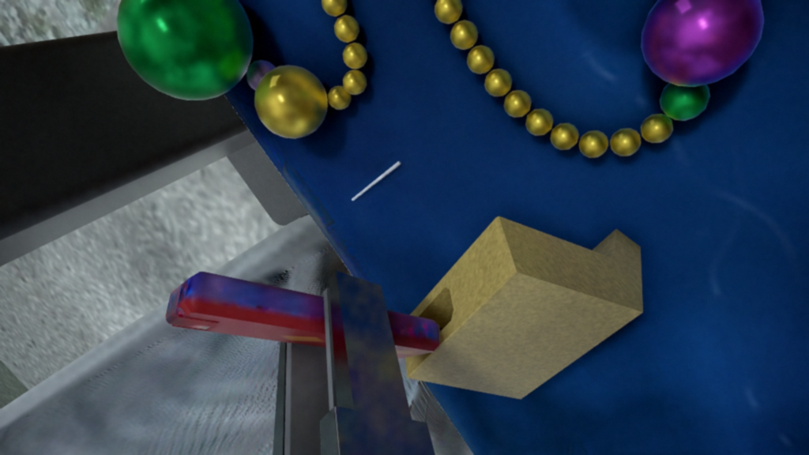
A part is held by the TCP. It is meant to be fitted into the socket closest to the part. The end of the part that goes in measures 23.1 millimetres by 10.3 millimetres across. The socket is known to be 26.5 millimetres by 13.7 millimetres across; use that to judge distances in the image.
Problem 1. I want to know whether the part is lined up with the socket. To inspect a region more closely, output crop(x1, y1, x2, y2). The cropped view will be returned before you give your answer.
crop(180, 95, 540, 455)
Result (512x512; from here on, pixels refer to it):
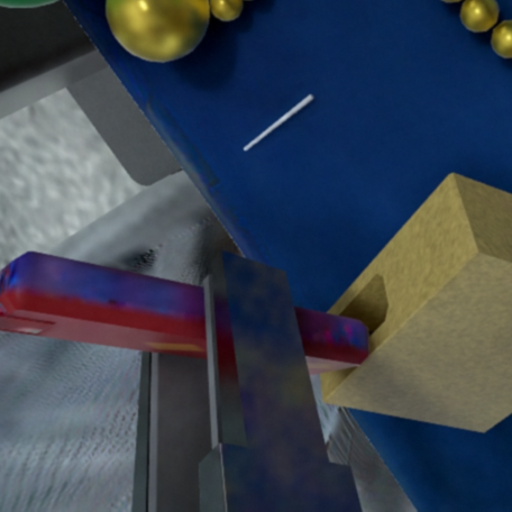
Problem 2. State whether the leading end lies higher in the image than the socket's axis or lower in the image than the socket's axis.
Lower
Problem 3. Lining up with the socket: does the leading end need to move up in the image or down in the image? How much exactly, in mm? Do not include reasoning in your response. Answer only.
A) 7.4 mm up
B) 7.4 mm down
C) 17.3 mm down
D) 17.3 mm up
A
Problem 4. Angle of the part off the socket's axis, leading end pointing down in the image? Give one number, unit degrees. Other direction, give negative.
-2
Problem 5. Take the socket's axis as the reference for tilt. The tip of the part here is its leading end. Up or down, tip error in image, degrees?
Up 2°
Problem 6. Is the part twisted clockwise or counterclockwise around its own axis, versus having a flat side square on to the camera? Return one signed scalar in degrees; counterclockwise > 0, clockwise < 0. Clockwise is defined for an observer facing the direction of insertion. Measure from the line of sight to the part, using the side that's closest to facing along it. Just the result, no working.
14
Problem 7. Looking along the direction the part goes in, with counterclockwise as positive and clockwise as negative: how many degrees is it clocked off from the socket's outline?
-20°
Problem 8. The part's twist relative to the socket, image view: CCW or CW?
CW
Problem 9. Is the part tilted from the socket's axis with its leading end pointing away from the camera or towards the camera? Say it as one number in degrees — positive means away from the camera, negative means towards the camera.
11
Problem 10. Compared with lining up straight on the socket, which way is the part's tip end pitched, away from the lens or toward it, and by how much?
Away from the lens, 11°
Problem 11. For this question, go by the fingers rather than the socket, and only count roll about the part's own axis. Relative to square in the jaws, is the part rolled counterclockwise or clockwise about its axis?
Clockwise
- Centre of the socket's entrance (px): (357, 321)
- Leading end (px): (342, 349)
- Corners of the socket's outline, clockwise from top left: (381, 268), (390, 315), (333, 372), (328, 326)
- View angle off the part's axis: 51°
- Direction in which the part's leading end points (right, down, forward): [0.79, 0.27, 0.55]
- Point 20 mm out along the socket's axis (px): (284, 303)
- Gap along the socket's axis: 2.3 mm
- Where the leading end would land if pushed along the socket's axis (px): (350, 351)
